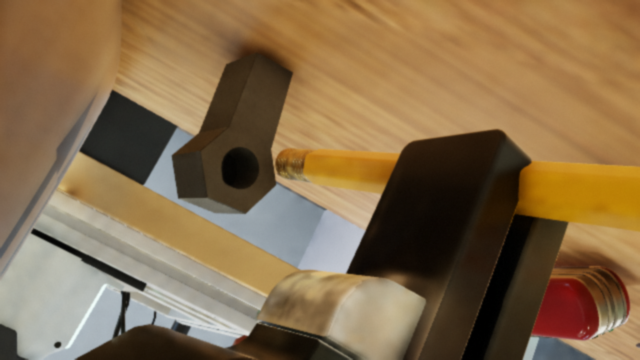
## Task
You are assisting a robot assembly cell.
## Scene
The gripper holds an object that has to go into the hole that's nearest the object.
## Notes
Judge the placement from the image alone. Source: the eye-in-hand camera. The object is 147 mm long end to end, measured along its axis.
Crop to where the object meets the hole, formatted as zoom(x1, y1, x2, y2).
zoom(180, 50, 390, 260)
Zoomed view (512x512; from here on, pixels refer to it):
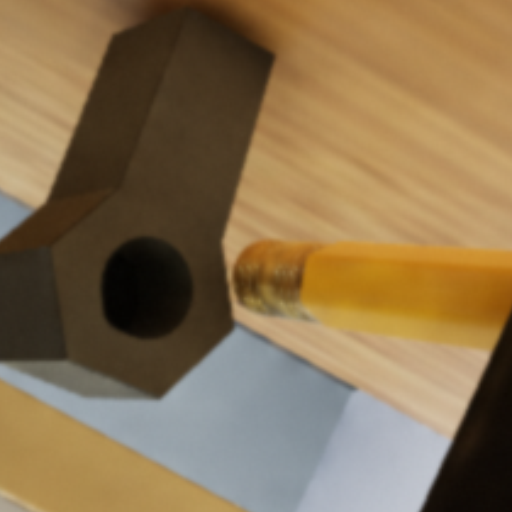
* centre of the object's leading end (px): (264, 278)
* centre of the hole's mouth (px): (146, 289)
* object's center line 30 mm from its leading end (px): (441, 296)
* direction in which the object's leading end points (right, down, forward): [-0.51, -0.07, 0.86]
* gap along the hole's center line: 14.8 mm
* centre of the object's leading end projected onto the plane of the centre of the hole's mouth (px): (189, 285)
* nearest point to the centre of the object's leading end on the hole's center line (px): (219, 282)
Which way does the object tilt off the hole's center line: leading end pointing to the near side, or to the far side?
far side
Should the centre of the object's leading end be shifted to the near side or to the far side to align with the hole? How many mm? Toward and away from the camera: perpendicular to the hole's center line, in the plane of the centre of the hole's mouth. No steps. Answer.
near side, 5.0 mm
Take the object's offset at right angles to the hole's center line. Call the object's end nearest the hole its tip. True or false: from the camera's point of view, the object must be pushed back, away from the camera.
False
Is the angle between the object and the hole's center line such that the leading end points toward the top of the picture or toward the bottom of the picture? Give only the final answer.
up
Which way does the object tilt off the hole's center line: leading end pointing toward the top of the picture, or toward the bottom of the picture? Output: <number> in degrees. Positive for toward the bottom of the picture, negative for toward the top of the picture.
-5
